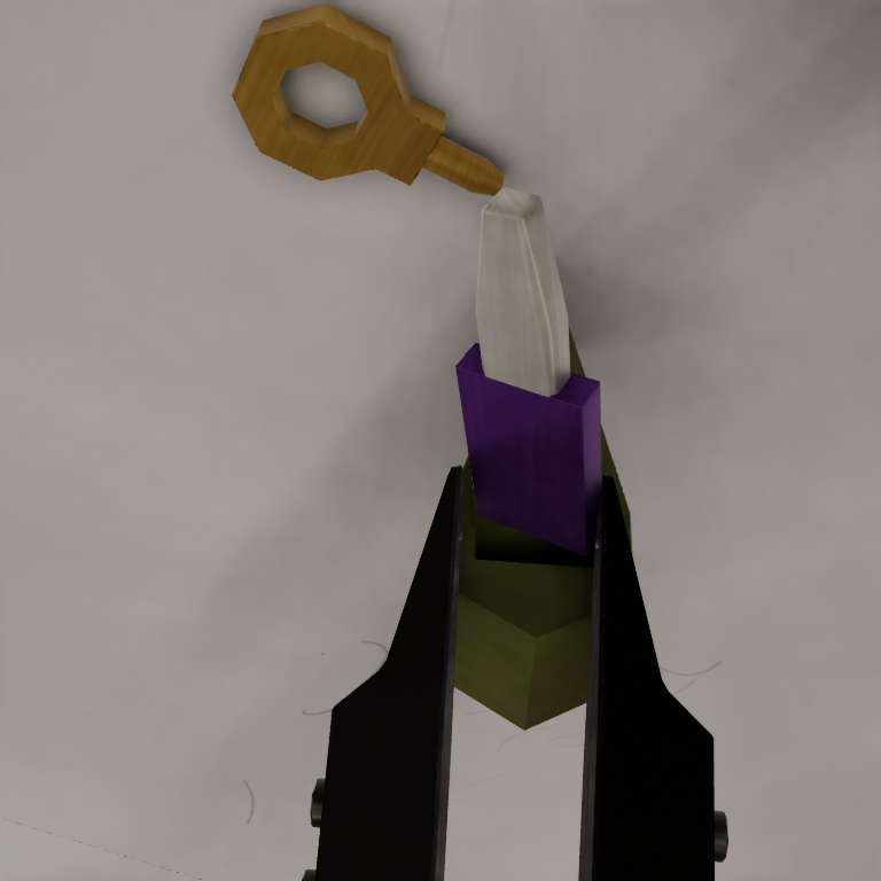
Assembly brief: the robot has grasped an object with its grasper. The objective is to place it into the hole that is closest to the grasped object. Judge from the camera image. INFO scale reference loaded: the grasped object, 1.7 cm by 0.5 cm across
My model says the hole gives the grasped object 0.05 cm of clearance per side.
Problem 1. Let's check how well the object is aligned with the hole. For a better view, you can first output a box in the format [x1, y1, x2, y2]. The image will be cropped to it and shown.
[250, 150, 800, 700]
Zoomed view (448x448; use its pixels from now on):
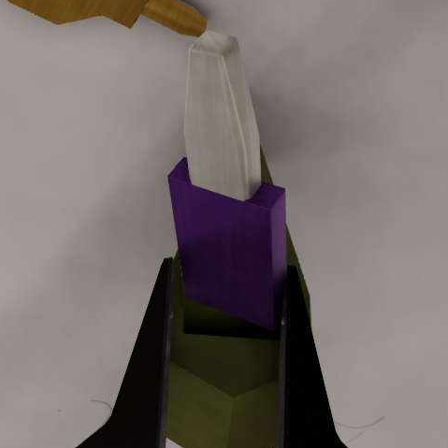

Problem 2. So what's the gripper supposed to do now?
Tilt the object's back end 7° to the right, pivoting on its leading end. Twist it 27° anticlockwise, as seen from its back end. Then push it straight in.

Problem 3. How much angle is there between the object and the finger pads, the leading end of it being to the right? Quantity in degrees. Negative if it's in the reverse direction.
6

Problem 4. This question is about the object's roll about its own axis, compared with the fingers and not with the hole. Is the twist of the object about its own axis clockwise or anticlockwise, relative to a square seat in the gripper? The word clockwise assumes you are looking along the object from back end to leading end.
clockwise
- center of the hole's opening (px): (235, 323)
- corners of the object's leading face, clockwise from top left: (198, 276), (288, 310), (274, 332), (184, 296)
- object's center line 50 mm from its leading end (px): (214, 53)
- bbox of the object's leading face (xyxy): [184, 276, 288, 332]
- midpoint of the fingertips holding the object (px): (232, 262)
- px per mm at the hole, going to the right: 5.8
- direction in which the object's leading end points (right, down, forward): [0.12, 0.69, 0.72]

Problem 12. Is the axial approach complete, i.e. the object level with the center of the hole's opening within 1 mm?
no
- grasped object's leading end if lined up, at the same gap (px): (237, 303)
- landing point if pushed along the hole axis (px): (232, 323)
